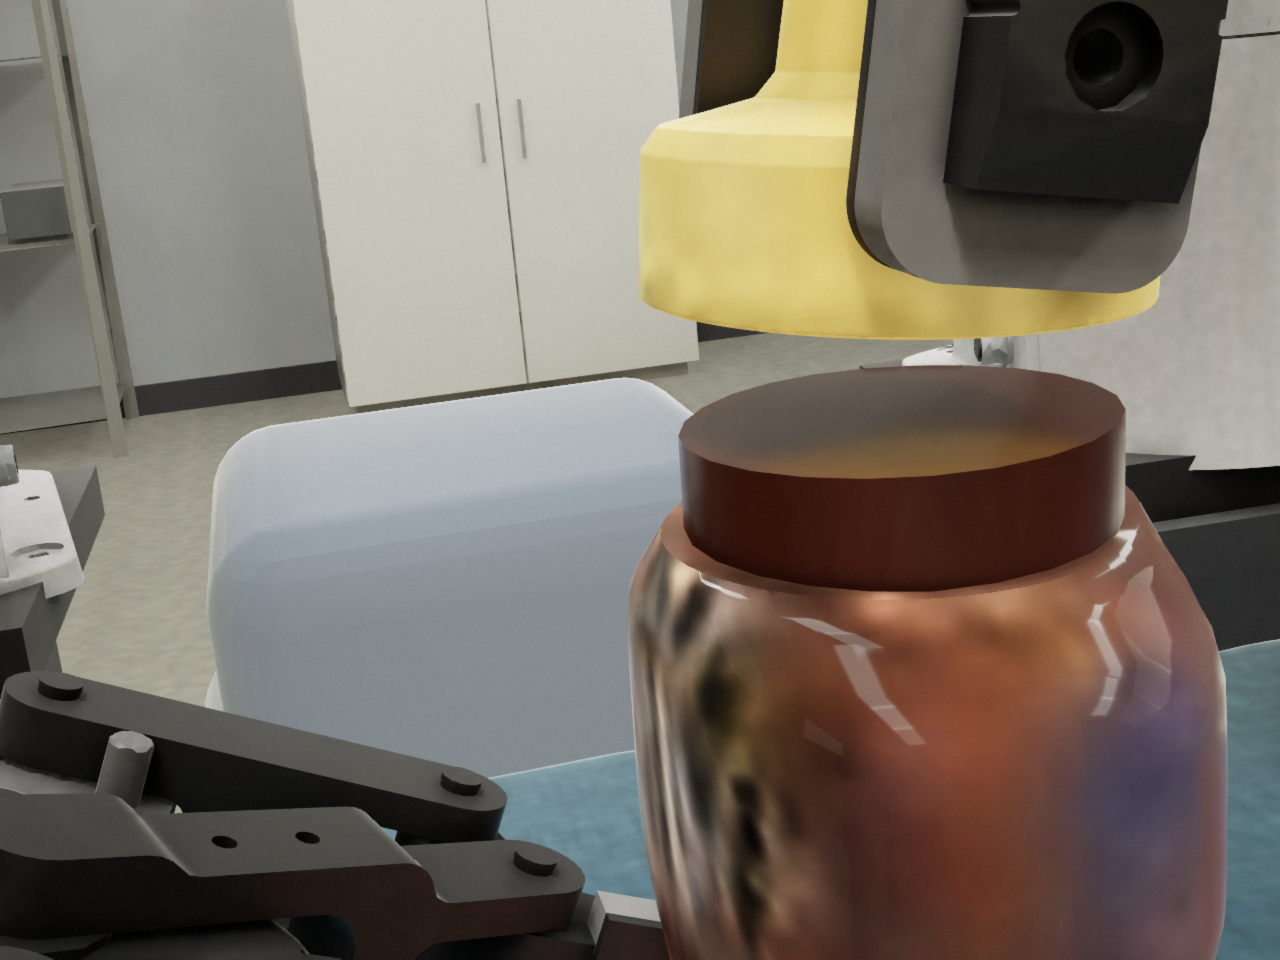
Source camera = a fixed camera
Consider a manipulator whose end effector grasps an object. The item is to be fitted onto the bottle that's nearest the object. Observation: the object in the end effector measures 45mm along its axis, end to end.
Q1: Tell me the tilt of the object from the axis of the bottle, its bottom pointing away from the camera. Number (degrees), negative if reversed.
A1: 0

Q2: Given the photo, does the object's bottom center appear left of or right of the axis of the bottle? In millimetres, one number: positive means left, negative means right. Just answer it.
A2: 0

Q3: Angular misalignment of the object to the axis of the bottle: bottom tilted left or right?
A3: left

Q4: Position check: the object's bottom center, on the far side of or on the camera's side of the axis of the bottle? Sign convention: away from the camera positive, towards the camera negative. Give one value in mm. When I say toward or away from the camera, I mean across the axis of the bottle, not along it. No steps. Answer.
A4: 0

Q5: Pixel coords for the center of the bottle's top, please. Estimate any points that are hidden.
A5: (895, 412)

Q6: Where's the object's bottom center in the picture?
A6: (892, 298)

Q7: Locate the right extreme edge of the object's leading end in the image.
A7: (1155, 294)

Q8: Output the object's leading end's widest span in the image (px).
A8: 517

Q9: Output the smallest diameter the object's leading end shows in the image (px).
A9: 85

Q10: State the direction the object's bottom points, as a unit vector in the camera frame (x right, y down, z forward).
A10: [0.04, 0.96, 0.27]

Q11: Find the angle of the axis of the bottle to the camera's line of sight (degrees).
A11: 76

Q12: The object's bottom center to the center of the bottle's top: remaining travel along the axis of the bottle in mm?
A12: 10 mm

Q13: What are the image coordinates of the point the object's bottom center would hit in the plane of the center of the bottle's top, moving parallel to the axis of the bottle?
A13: (897, 411)

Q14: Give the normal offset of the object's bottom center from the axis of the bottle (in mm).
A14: 0
